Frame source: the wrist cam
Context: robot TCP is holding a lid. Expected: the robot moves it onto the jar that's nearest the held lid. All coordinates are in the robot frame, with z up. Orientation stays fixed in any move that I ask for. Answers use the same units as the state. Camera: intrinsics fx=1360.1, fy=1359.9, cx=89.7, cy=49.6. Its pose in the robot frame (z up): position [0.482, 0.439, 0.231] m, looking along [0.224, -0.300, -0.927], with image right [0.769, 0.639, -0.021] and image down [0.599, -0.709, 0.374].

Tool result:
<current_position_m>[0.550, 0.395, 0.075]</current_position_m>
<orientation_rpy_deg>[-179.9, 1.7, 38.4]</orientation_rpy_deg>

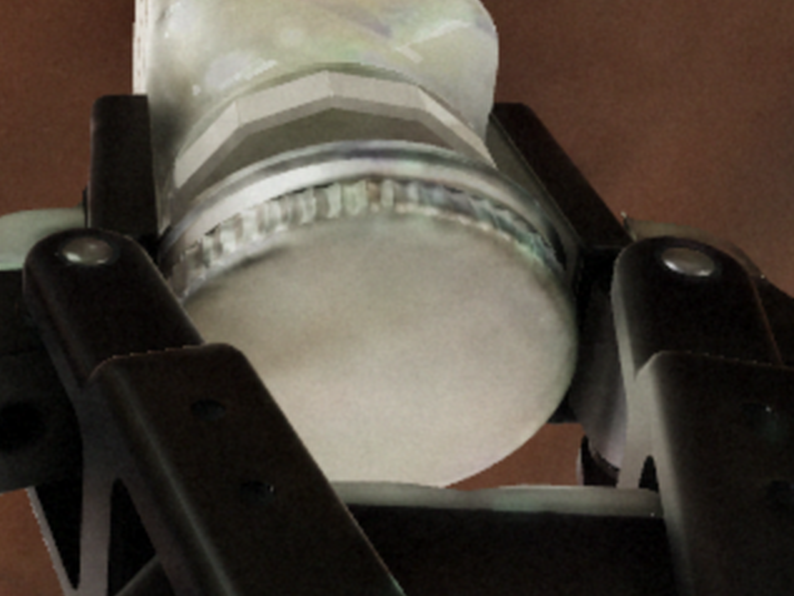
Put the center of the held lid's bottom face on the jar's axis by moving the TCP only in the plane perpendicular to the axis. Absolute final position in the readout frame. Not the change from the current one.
[0.549, 0.396, 0.075]
